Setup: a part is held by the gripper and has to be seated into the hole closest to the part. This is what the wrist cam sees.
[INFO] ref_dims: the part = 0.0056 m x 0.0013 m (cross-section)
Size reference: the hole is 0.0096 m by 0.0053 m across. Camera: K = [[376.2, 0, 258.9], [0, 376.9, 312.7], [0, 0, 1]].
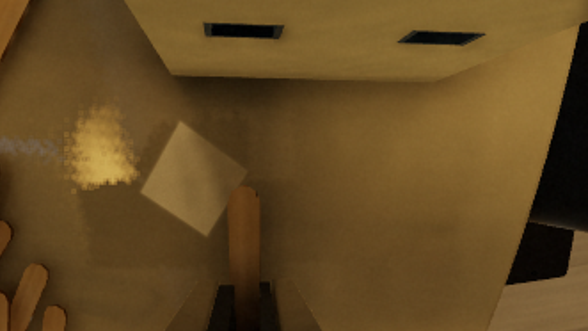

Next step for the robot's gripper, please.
Roll the part 15° clockwise, as seen from its tail end. Then guide it straight in.
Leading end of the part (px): (243, 185)
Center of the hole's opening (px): (243, 31)
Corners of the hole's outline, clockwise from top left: (210, 23), (277, 26), (273, 37), (212, 35)
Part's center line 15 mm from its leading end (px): (245, 269)
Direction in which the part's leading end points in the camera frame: [0.00, -0.93, -0.38]
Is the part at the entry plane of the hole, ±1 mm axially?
No
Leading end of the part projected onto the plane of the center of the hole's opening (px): (242, 31)
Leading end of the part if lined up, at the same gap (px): (244, 185)
